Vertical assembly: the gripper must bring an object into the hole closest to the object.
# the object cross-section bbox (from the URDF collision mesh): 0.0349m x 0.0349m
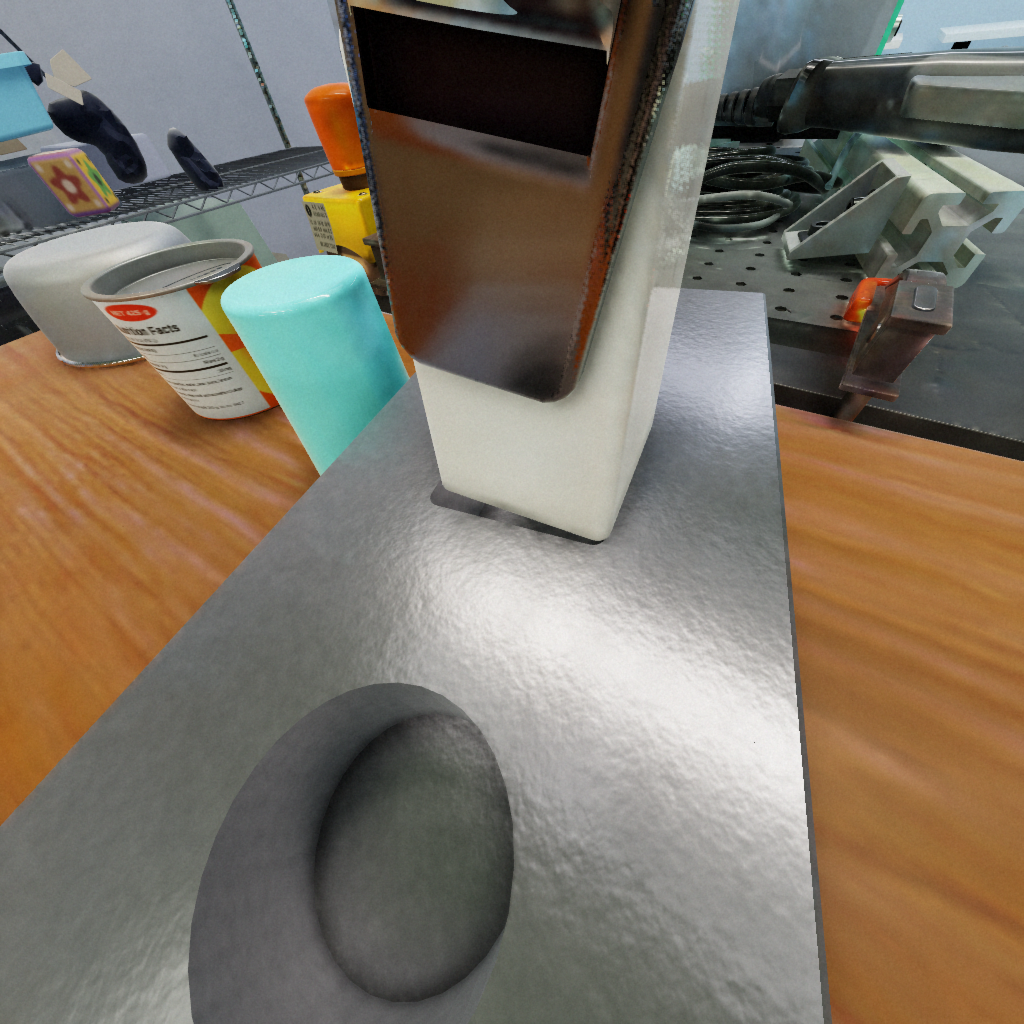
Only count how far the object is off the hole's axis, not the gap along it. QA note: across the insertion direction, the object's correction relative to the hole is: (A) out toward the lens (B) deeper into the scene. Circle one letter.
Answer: B

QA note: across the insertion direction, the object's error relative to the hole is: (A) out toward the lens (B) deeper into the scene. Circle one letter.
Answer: A

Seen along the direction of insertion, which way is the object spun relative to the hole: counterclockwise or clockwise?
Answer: It's spun clockwise.

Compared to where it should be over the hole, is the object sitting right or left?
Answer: right

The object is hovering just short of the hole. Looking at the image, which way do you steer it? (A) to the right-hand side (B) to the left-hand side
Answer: B

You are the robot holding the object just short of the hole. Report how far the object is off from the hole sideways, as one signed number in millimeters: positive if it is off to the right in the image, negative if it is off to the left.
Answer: +2.9 mm
